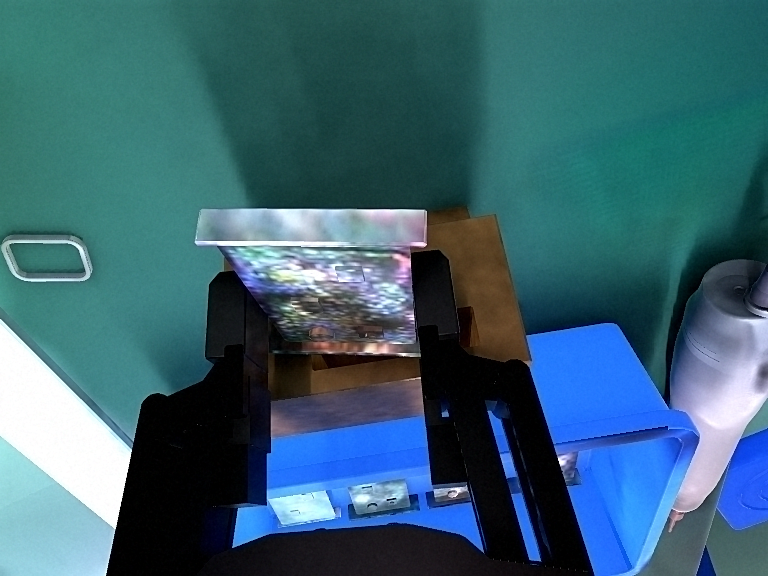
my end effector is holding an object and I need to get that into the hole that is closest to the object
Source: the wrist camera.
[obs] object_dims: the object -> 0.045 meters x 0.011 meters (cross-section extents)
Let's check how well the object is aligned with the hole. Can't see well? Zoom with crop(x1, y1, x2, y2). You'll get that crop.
crop(150, 50, 580, 480)
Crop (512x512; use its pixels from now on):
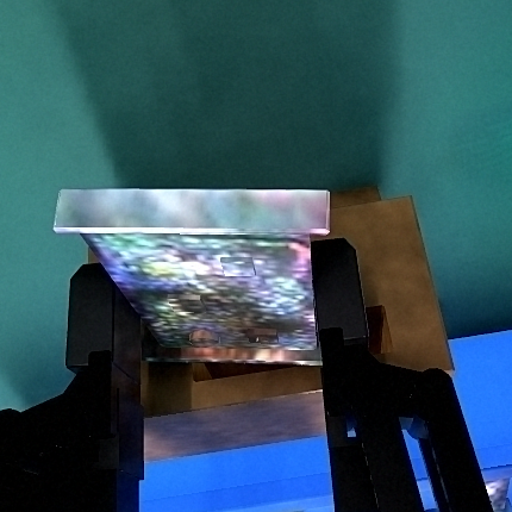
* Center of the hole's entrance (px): (289, 343)
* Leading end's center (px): (240, 340)
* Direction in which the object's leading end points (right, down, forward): [0.07, 0.37, 0.93]
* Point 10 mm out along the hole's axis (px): (286, 326)
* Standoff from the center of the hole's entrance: 5 mm
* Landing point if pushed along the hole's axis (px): (243, 348)
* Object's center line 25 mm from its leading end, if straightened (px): (222, 293)
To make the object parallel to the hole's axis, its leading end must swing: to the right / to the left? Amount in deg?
0.4° right
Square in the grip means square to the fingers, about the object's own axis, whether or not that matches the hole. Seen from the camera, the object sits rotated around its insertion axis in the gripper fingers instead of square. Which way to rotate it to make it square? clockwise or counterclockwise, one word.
counterclockwise
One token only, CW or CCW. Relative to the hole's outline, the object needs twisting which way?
CCW
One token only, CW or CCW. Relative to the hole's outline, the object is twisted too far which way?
CW
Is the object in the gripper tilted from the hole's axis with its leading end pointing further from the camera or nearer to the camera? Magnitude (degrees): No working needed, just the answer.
4.2° further
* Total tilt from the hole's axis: 4.2°
